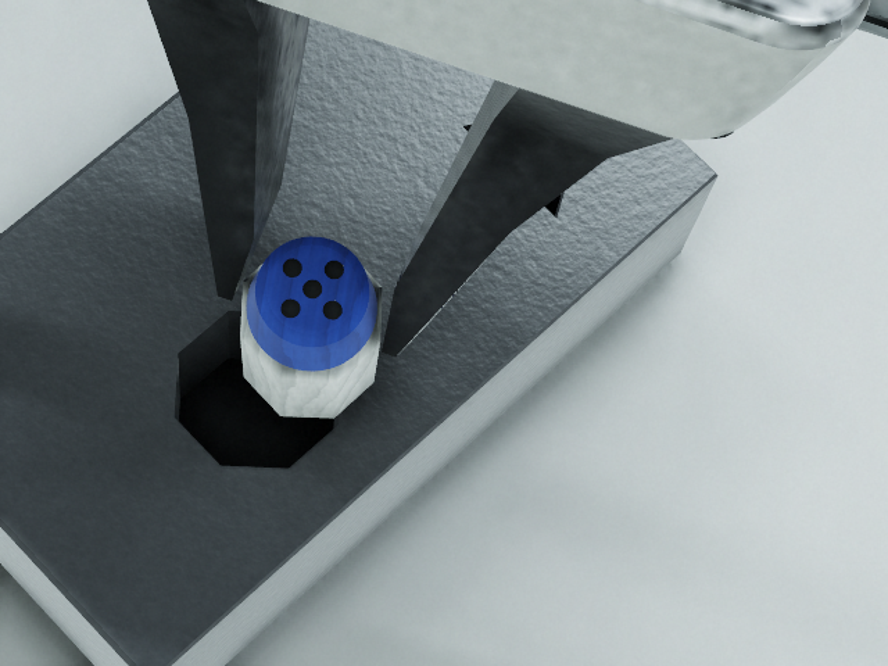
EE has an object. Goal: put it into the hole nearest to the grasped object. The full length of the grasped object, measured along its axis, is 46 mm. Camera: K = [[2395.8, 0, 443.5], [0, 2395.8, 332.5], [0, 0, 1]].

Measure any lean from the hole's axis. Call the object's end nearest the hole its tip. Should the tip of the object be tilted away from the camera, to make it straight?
No

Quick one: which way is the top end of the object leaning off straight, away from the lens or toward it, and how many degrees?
Toward the lens, 7°

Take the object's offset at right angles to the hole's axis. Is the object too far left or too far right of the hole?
right

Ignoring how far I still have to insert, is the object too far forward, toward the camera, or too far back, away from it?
It's too far back.

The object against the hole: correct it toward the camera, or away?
toward the camera
